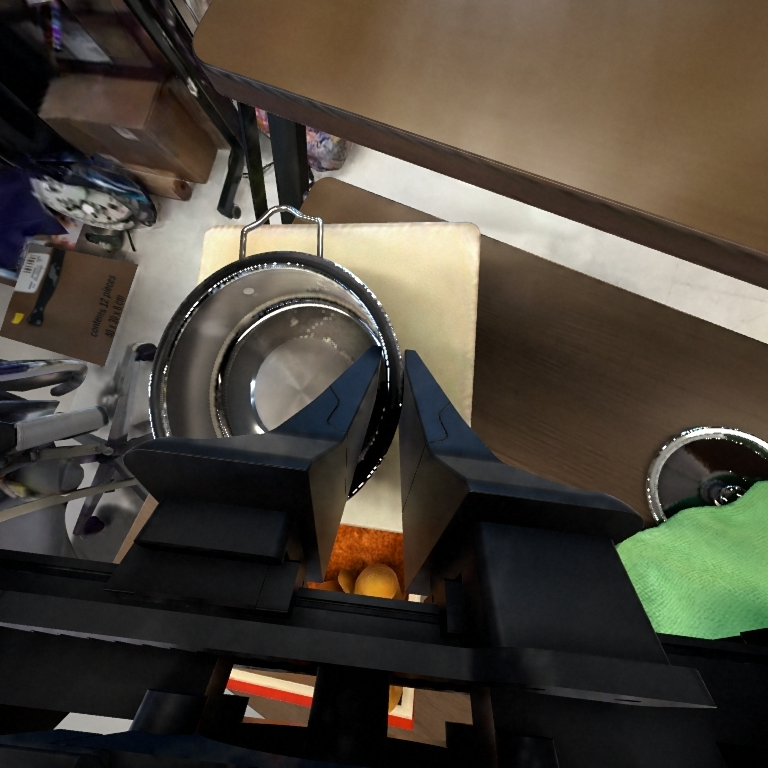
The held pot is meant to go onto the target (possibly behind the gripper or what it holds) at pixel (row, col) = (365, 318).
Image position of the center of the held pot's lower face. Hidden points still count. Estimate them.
[303, 390]
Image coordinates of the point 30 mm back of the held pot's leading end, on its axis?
[264, 383]
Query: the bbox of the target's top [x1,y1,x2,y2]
[164, 220, 482, 544]
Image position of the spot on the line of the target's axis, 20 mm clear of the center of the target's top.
[301, 358]
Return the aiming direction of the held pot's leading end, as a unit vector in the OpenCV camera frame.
[0.19, 0.10, 0.98]
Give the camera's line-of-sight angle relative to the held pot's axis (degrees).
27°
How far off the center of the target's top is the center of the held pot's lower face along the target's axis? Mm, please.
9.6 mm
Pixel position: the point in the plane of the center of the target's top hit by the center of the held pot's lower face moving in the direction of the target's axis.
[311, 391]
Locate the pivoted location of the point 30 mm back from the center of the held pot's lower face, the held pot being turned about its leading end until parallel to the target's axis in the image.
[268, 384]
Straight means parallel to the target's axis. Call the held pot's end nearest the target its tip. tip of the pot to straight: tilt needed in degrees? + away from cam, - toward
+3°
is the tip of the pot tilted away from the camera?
no
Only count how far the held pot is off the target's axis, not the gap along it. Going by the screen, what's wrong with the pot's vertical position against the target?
It's low
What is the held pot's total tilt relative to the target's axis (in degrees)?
3°
